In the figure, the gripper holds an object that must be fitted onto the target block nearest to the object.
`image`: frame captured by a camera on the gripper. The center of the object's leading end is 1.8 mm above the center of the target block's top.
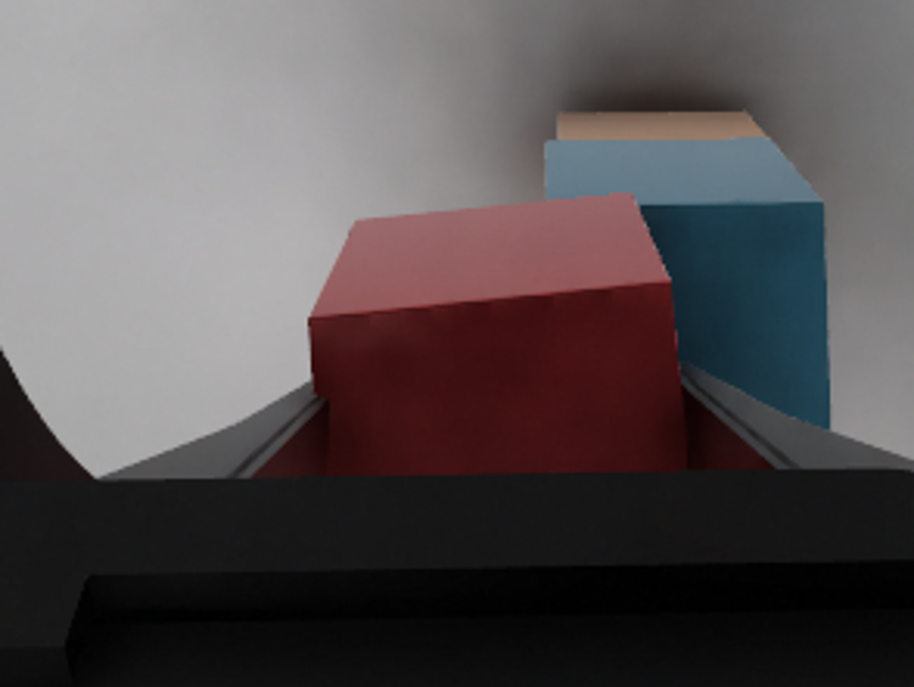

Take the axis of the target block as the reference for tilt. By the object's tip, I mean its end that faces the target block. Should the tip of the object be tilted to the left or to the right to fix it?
The tip should be tilted to the right.
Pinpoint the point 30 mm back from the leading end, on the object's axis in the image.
[506, 449]
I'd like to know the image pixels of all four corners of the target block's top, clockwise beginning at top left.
[544, 204], [826, 201], [835, 493], [549, 495]
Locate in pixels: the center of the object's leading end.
[506, 350]
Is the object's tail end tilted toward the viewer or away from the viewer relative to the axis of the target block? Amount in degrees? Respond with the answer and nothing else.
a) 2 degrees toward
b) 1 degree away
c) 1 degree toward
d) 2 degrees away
a
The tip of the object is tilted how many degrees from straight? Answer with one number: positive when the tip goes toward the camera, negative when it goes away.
-2°
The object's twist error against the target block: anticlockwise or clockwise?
The twist error is anticlockwise.
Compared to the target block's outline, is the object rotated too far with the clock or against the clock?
against
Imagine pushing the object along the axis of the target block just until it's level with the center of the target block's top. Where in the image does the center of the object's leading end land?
[506, 345]
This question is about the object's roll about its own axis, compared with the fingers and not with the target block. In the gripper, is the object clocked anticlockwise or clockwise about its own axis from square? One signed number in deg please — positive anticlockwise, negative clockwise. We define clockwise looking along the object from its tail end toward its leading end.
+5
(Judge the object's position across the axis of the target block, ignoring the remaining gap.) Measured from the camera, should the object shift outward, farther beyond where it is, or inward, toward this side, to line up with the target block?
Outward
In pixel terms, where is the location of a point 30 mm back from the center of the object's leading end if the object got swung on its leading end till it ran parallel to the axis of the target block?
[498, 458]
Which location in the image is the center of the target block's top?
[688, 347]
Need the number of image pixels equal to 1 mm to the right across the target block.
7.0
